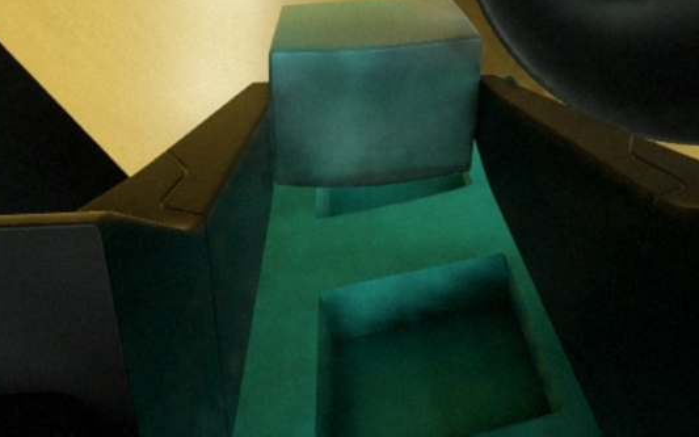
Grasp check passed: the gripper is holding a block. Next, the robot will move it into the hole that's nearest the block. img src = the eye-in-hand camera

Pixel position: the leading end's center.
(367, 145)

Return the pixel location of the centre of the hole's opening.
(422, 342)

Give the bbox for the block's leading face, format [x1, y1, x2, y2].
[276, 107, 474, 193]

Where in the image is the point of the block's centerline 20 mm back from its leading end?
(366, 62)

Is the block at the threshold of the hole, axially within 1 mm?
No

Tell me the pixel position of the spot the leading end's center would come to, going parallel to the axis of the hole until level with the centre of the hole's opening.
(397, 264)

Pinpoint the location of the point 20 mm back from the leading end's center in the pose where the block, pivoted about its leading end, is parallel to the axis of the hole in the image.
(348, 66)

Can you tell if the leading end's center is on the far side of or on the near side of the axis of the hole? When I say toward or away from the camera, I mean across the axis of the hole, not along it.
Far side

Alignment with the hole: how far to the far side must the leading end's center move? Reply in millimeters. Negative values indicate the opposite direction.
-22.0

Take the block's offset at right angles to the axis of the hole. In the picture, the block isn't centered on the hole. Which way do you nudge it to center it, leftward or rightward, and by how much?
Rightward, 1.2 mm

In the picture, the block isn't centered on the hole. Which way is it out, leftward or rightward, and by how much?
Leftward, 1.2 mm

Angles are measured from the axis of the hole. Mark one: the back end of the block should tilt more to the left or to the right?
left

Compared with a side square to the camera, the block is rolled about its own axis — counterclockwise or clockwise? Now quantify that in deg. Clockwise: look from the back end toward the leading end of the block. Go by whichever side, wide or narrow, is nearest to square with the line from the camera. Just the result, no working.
5° counterclockwise

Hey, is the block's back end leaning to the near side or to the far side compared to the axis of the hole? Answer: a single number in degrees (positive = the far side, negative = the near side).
2

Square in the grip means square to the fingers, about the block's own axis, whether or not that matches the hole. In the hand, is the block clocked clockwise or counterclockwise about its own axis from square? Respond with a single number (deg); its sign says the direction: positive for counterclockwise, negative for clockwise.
-1
